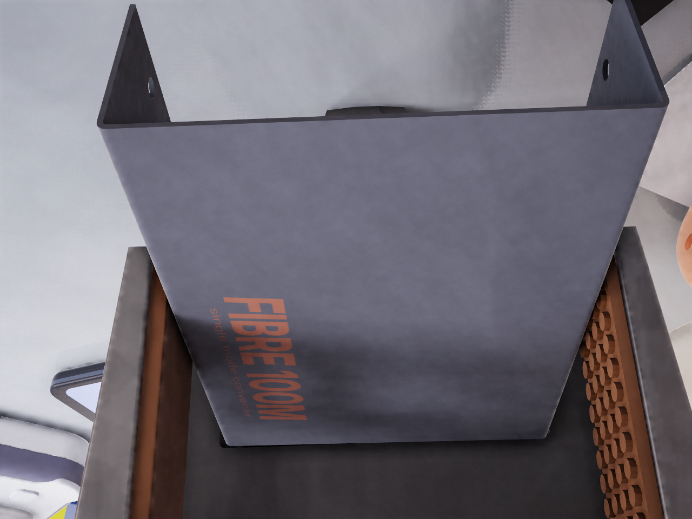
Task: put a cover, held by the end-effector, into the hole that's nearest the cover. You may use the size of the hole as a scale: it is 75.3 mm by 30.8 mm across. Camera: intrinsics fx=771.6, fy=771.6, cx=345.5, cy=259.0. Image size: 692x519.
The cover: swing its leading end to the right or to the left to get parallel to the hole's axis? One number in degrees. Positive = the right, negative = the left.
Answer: -0.9

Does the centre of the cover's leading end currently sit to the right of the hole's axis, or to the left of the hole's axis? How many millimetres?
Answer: Right, 1 mm

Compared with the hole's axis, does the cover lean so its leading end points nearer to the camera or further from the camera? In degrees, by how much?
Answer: Nearer, 1.4°

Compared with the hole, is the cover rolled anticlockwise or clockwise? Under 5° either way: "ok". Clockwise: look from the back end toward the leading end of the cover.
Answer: ok

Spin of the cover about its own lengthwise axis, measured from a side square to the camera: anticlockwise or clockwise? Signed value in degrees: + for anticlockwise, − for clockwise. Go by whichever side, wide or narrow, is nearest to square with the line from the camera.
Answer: 0.9

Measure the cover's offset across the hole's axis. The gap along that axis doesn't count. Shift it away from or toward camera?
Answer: Away

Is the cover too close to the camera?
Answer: Yes.

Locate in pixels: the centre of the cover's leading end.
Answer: (383, 388)

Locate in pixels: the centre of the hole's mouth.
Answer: (380, 381)

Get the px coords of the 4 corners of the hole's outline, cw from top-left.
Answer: (227, 331), (528, 320), (550, 436), (218, 448)

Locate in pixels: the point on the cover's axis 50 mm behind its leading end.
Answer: (380, 255)

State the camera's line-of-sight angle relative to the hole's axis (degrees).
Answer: 27.1°

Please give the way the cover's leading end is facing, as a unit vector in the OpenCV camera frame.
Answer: [0.05, 0.61, 0.79]

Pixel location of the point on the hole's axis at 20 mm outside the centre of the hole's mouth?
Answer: (381, 338)

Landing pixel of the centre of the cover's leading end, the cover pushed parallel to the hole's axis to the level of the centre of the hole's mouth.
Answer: (383, 398)

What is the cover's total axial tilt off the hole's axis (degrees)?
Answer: 1.7°
